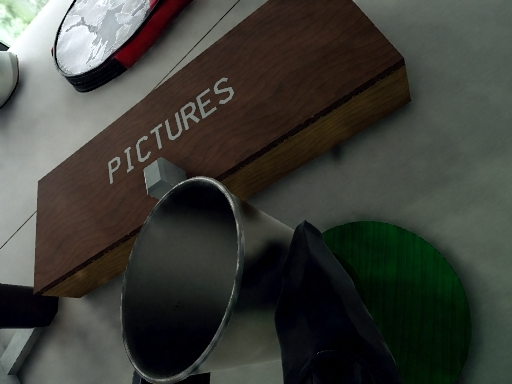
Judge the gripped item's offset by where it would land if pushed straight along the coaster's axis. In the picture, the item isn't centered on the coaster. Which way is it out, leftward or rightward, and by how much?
Leftward, 16.3 mm
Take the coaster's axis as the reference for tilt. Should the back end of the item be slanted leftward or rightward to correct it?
It should be slanted rightward.
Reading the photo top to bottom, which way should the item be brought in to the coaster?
Toward the bottom
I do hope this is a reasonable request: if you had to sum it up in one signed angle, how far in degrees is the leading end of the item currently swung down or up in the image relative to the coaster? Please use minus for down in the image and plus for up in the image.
-3°
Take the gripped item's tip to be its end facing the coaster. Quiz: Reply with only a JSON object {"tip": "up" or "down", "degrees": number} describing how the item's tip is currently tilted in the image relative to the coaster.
{"tip": "down", "degrees": 3}
